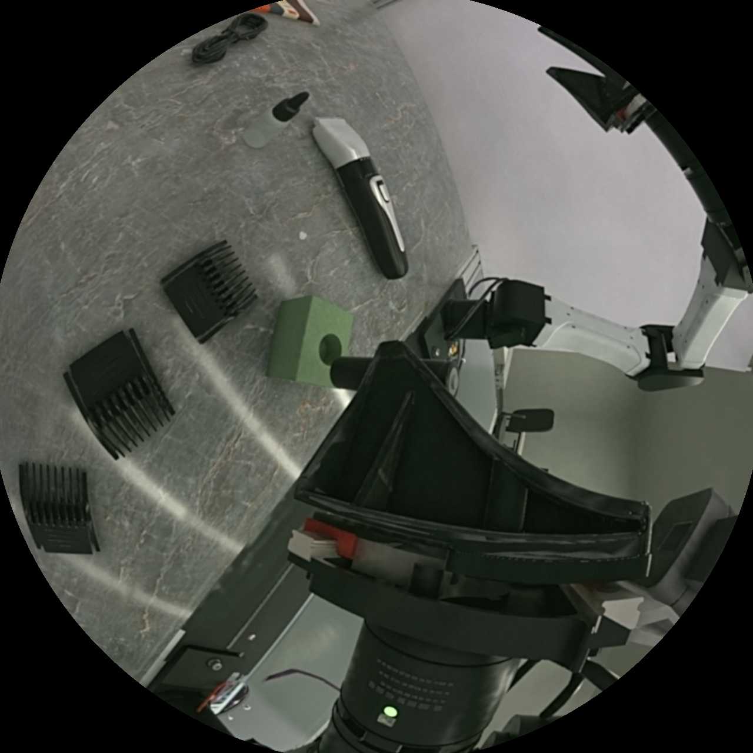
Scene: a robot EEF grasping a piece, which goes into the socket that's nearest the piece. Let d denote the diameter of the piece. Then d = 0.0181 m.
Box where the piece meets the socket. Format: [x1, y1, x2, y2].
[270, 320, 390, 440]
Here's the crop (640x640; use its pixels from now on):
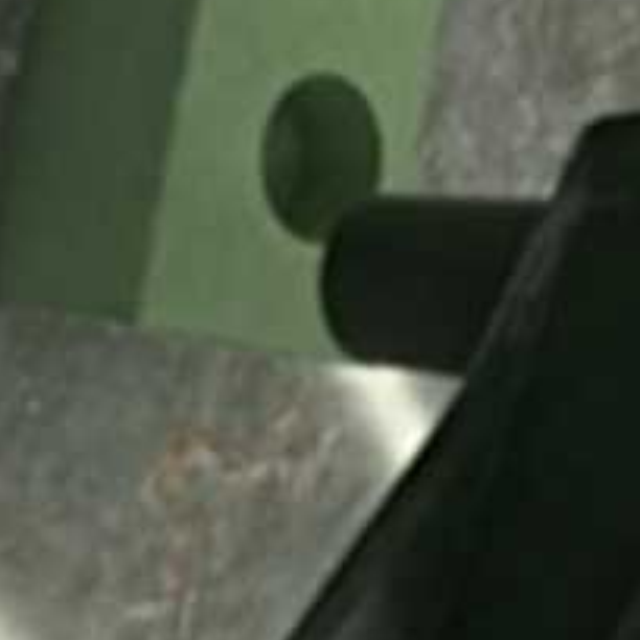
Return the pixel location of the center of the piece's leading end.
(373, 279)
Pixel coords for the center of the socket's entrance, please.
(324, 158)
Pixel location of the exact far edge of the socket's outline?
(383, 164)
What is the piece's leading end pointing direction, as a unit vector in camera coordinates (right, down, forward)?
[-0.82, -0.07, 0.56]
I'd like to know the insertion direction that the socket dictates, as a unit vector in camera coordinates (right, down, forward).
[-0.81, -0.08, 0.58]
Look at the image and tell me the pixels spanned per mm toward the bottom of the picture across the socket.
8.3
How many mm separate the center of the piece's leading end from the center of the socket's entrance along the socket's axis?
20.9 mm
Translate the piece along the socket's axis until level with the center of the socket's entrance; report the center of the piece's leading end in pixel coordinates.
(241, 266)
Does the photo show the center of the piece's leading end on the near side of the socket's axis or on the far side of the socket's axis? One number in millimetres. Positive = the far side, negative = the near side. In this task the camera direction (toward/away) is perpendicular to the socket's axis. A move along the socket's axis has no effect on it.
-12.1
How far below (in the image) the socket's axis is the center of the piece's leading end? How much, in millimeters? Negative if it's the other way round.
13.0
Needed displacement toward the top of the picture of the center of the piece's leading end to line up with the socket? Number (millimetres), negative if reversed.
13.0
